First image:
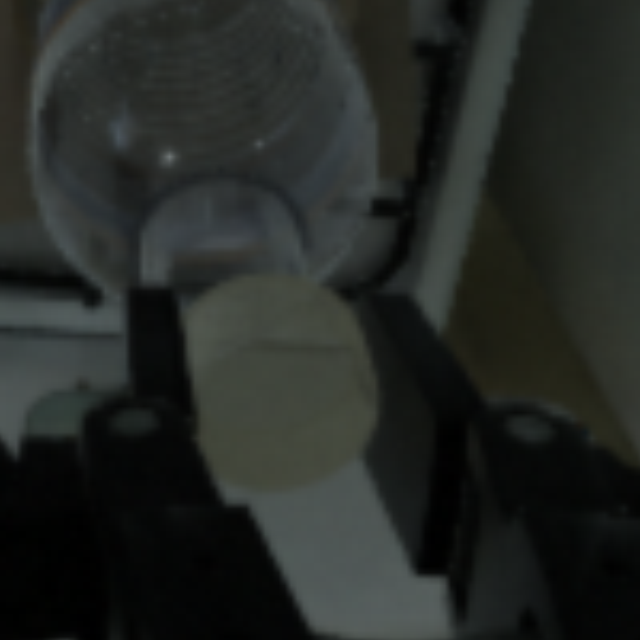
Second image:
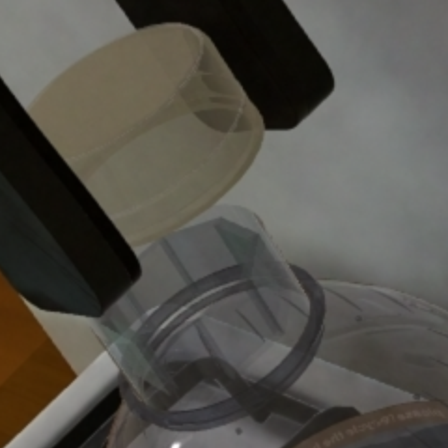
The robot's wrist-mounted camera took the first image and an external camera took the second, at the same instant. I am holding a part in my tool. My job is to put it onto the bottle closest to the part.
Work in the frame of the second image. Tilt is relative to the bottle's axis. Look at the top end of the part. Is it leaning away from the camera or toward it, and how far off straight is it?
Away from the camera, 2 degrees

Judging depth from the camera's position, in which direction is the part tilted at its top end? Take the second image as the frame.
Away from the camera's position

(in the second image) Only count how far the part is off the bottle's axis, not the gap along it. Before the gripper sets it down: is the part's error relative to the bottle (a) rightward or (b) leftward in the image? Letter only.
a

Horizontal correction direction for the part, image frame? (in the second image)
left

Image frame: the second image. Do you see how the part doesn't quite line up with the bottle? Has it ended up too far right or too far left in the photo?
It's ended up too far right.
